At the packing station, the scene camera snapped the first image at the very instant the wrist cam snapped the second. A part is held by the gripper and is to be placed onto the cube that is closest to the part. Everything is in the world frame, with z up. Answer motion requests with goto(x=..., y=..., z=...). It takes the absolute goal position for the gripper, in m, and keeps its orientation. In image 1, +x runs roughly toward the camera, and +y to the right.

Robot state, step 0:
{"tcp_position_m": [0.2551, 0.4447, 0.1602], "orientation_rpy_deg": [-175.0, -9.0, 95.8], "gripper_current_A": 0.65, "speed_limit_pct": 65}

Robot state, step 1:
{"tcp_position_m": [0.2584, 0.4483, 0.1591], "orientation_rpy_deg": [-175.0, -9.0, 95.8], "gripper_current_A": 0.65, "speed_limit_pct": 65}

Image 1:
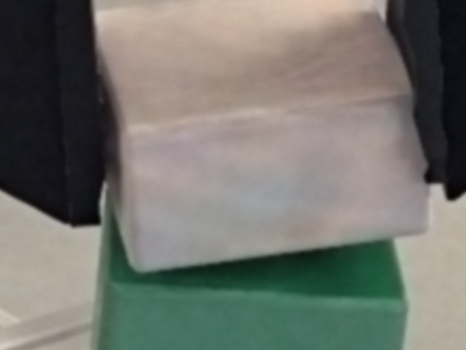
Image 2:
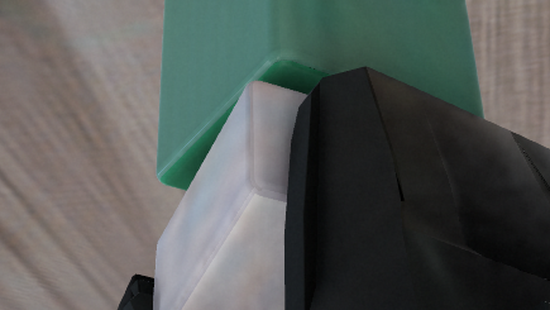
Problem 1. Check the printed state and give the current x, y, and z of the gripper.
[0.2584, 0.4483, 0.1591]
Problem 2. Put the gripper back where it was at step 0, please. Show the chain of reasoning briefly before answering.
Now at [0.2584, 0.4483, 0.1591]
Move by [-0.0033, -0.0036, 0.0011]
x: 0.2584 - 0.0033 = 0.2551
y: 0.4483 - 0.0036 = 0.4447
z: 0.1591 + 0.0011 = 0.1602
Final answer: goto(x=0.2551, y=0.4447, z=0.1602)
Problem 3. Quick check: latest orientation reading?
[-175.0, -9.0, 95.8]
